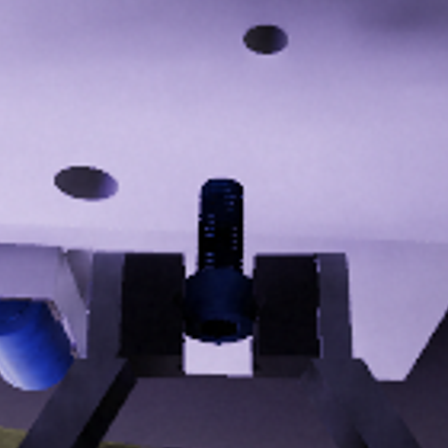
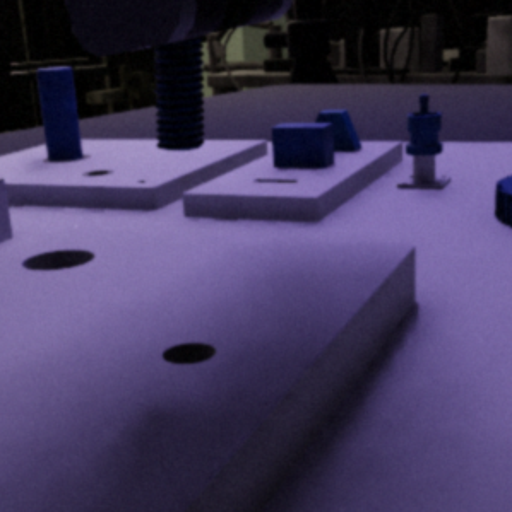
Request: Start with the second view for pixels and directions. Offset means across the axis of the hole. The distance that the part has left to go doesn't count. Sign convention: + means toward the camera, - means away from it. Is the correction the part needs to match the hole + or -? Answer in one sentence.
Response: The correction is +.

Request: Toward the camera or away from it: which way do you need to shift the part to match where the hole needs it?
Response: Toward

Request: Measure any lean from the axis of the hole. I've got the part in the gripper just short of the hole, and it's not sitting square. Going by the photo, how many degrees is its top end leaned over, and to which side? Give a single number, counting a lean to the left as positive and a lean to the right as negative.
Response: -4°

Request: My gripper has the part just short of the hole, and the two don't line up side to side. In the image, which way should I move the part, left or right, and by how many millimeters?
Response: Left, 1.6 mm

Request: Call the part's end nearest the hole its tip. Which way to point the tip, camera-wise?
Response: Toward the camera.
